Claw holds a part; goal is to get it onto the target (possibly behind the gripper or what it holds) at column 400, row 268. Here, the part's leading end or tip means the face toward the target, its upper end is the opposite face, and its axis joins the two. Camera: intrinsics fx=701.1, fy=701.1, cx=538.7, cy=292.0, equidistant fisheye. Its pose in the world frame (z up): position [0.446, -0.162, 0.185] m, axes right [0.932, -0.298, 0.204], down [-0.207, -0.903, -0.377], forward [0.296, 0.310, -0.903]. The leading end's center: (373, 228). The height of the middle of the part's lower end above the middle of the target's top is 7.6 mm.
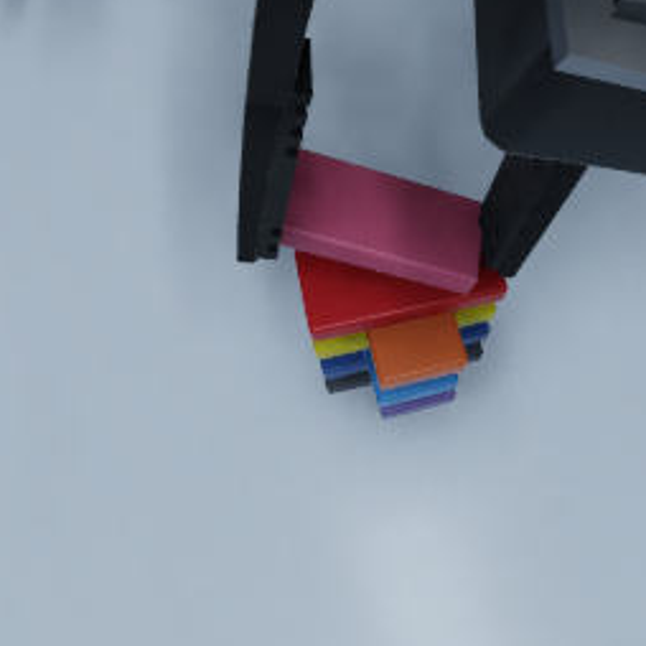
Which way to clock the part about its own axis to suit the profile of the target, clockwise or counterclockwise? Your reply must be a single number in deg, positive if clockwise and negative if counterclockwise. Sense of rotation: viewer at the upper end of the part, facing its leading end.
-22

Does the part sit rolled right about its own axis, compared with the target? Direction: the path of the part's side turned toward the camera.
no

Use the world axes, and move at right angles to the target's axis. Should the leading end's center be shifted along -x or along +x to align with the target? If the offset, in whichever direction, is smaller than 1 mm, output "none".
+x

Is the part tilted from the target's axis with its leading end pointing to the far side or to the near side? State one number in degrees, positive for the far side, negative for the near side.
-5

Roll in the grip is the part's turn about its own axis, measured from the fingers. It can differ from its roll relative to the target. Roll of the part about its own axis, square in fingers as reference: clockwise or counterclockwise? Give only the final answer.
clockwise

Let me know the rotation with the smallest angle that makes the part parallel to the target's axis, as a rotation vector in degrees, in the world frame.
[1, -15, 0]

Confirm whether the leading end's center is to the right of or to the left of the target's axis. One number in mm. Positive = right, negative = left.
-6

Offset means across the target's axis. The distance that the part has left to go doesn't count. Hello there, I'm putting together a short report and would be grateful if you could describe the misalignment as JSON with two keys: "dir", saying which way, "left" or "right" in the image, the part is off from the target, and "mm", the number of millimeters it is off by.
{"dir": "left", "mm": 6}

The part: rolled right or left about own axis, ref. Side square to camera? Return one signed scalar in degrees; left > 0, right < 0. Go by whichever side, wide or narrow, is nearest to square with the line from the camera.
-12

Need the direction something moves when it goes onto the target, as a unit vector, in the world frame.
[0.00, 0.00, -1.00]

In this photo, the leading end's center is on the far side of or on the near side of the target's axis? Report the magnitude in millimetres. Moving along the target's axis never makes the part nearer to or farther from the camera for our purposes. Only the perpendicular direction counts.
5 mm to the far side

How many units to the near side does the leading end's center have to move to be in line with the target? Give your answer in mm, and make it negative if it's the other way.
+5

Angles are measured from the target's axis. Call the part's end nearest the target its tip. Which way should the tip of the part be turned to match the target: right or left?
Right

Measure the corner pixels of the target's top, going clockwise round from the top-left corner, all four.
(291, 247), (485, 209), (511, 290), (308, 334)

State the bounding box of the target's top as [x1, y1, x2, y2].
[291, 209, 511, 334]

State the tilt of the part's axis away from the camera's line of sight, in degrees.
34

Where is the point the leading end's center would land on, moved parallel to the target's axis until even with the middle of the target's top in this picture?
(373, 245)
